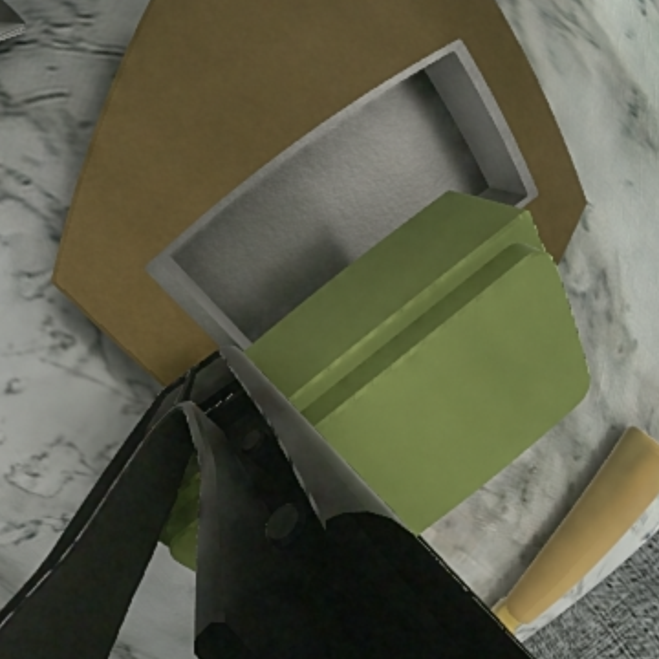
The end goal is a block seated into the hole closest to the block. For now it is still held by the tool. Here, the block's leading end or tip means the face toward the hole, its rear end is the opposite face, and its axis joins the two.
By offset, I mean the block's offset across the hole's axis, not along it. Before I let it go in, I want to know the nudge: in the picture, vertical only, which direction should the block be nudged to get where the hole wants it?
Up
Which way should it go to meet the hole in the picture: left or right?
Right
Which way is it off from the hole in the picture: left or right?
Left
